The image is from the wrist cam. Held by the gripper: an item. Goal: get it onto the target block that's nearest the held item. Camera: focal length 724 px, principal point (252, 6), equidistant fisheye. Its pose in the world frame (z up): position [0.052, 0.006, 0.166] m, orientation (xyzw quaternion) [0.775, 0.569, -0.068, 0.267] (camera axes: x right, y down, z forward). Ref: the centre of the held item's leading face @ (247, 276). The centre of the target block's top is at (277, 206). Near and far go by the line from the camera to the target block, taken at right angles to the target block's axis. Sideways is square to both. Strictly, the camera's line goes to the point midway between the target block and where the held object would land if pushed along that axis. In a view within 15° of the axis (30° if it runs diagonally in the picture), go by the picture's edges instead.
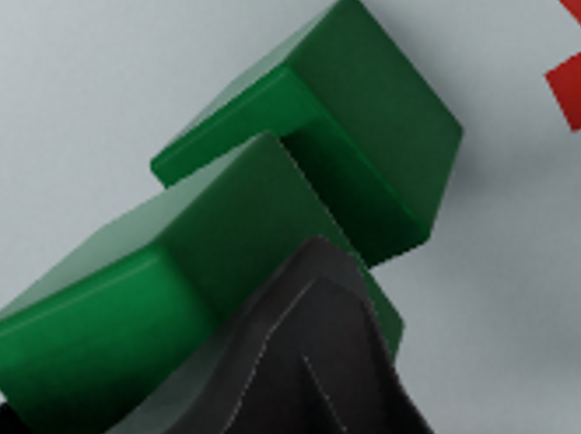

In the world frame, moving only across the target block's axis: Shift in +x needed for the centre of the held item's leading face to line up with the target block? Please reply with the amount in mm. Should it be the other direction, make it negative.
-6
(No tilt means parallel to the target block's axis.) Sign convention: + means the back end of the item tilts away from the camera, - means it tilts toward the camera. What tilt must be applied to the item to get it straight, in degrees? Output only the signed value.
+12
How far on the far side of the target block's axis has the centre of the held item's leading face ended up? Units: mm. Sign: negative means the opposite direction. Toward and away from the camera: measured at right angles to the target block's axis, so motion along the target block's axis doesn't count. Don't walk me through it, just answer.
6
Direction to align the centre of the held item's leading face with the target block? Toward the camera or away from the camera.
toward
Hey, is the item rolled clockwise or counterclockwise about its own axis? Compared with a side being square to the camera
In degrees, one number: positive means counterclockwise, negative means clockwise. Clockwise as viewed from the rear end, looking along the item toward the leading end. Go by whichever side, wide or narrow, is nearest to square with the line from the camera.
-24
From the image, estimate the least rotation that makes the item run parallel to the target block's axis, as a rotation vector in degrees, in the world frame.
[8, 9, 0]
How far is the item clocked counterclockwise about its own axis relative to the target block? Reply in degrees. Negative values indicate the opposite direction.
-4
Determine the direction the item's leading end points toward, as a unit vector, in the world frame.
[0.15, -0.14, -0.98]
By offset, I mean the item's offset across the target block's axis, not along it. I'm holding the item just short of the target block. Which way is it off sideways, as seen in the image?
Right.
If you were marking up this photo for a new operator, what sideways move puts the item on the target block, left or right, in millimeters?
Left, 3 mm
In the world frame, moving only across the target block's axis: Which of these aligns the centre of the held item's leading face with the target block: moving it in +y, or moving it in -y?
+y
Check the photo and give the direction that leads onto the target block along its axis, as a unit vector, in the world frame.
[0.00, 0.00, -1.00]
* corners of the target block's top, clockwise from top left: (143, 168), (281, 66), (430, 243), (274, 314)
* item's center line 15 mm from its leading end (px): (220, 314)
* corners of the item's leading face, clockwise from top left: (100, 226), (272, 124), (410, 323), (226, 394)
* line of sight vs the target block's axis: 42 deg
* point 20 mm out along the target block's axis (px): (239, 261)
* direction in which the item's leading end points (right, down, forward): [0.34, -0.17, 0.93]
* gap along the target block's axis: 17 mm
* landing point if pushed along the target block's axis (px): (279, 229)
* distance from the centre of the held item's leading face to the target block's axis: 6 mm
